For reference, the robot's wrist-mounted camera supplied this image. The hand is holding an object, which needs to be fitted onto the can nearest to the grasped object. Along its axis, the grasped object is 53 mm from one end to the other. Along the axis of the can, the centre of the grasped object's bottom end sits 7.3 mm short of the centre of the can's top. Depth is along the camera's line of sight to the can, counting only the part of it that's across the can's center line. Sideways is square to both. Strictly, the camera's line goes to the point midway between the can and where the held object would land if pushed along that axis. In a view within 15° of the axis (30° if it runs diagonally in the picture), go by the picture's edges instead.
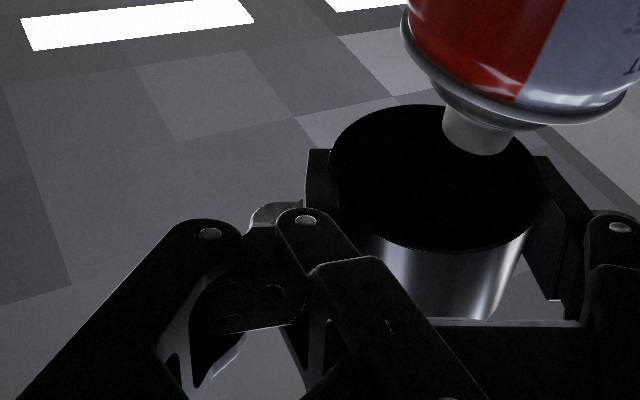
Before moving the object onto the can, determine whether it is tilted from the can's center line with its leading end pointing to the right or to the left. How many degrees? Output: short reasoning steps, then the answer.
Leading end at [434, 169]
50 mm back along its center line: [408, 289]
If it were straight, that would be at [384, 290]
The difference has a component of 21.5 px to the right
At about 3.35 px/mm, that's 21.5 / 3.35 = 6.4 mm
Its rear end leans asin(6.4 / 50) = 7° that way, so its leading end points to the left
So: left, 7°
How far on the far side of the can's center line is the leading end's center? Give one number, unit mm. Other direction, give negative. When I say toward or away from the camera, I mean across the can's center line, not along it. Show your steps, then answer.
Leading end at [434, 169], can at [473, 134]
Gap along the axis ≈ 7.3 mm
Pushed straight on, it lands at [444, 147]
Its miss has a component of 22.6 px nearer to the camera
Scale that way ≈ 2.43 px/mm
Offset = 22.6 / 2.43 = 9.3 mm
So: -9.3
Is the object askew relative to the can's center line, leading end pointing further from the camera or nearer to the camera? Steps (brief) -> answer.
Leading end at [434, 169]
50 mm back along its center line: [408, 289]
If it were straight, that would be at [384, 290]
The difference has a component of 9.0 px further from the camera
At about 2.54 px/mm, that's 9.0 / 2.54 = 3.5 mm
Its rear end leans asin(3.5 / 50) = 4° that way, so its leading end points nearer to the camera
So: nearer
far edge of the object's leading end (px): [461, 109]
